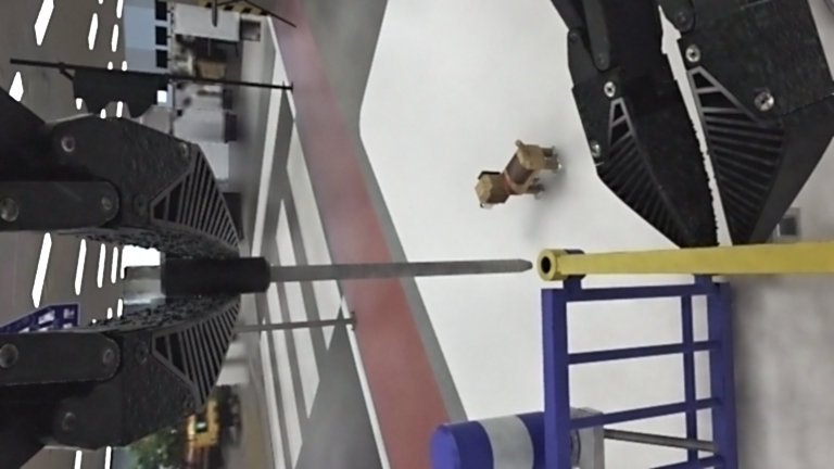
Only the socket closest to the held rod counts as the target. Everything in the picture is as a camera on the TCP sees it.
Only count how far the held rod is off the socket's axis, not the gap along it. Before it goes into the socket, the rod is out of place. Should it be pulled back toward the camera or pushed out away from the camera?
Pulled back
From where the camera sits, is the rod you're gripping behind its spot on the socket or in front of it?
Behind
